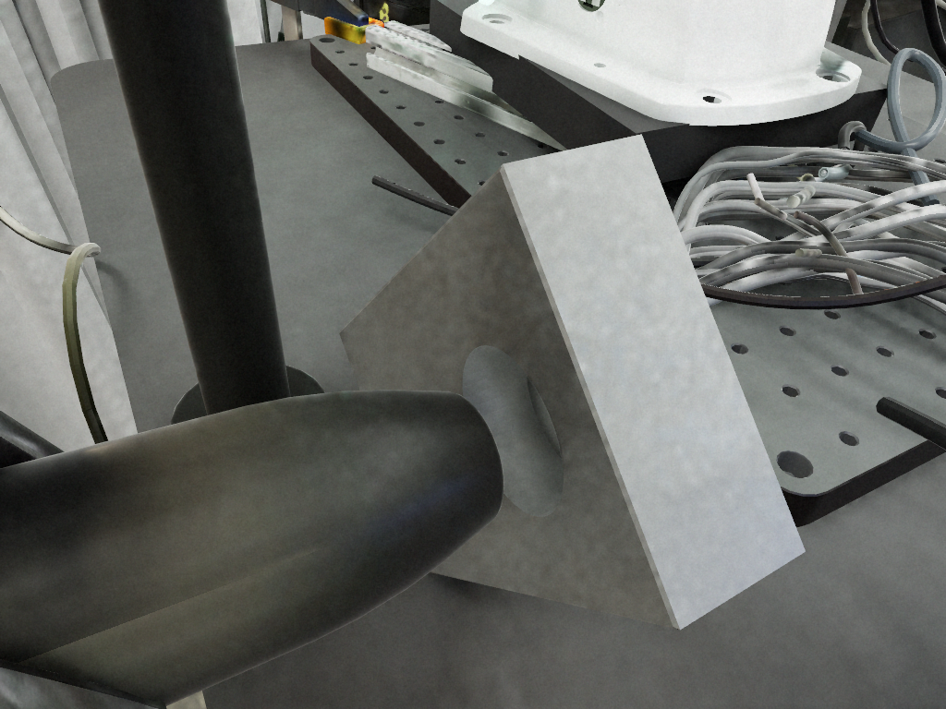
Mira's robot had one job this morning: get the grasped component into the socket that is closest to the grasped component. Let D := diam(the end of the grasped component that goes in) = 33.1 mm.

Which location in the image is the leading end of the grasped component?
[471, 455]

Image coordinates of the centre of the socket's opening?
[508, 431]

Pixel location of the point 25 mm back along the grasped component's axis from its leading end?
[345, 498]

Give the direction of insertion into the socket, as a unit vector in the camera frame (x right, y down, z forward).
[0.85, -0.29, 0.43]

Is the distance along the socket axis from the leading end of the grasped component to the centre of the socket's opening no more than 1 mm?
no

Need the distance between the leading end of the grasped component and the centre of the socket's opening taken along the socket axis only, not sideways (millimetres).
8.2

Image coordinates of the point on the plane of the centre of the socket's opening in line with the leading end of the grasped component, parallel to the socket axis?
[508, 439]

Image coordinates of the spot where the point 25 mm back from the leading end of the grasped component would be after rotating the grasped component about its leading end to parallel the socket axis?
[345, 506]

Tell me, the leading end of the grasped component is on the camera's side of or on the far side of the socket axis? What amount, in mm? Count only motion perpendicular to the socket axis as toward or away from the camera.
1.5 mm to the far side

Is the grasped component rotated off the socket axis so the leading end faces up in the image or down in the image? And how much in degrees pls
3° down

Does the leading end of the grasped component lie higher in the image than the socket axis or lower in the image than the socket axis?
lower

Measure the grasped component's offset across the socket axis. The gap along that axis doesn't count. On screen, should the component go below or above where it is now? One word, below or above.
above

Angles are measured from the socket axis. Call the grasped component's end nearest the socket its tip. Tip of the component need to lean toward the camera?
Yes

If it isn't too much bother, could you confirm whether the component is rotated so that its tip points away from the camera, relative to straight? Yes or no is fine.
Yes

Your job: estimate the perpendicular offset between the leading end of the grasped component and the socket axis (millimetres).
2.1
